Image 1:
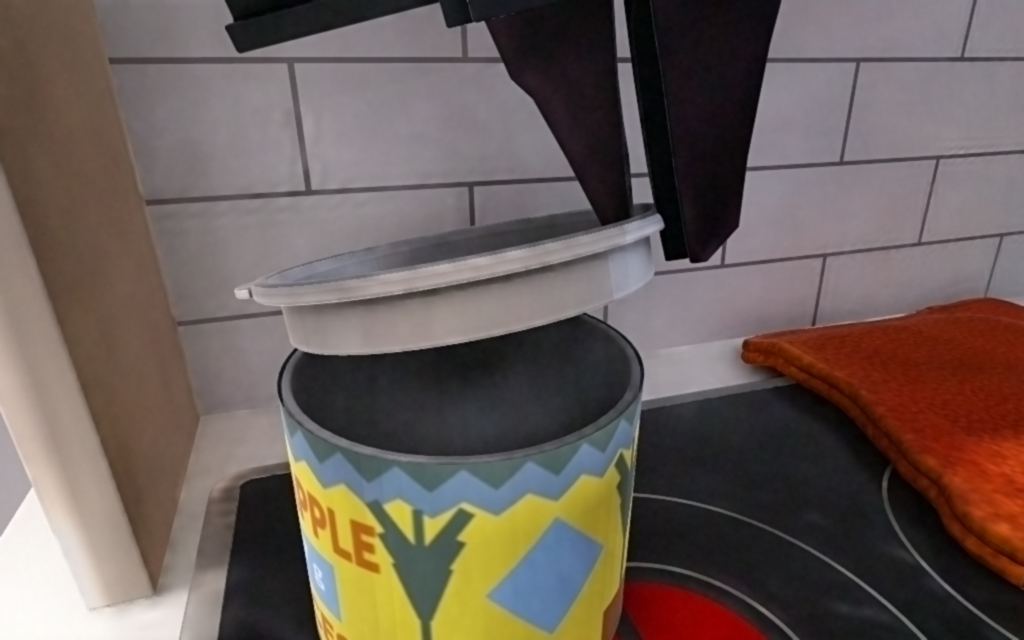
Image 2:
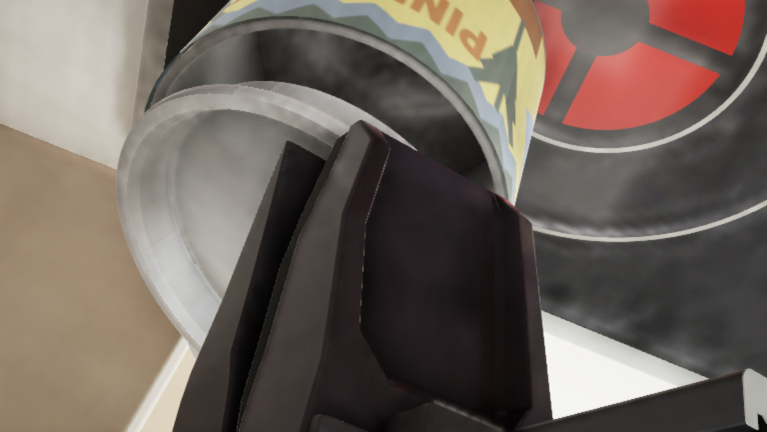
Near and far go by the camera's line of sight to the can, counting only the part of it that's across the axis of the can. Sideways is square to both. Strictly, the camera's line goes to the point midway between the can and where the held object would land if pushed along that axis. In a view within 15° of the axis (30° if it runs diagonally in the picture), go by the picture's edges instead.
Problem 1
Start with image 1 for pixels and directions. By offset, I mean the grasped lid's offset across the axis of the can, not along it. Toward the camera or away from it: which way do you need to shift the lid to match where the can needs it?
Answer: Away

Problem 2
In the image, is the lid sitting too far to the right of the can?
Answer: Yes

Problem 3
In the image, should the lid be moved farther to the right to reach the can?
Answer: No

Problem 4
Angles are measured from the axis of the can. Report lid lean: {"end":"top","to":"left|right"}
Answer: {"end":"top","to":"left"}

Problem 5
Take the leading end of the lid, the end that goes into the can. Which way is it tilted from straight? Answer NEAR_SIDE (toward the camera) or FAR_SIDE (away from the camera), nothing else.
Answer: NEAR_SIDE

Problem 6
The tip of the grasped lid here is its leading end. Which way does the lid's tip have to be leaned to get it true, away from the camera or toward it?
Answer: Away

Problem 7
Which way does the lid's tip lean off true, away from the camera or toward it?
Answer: Toward
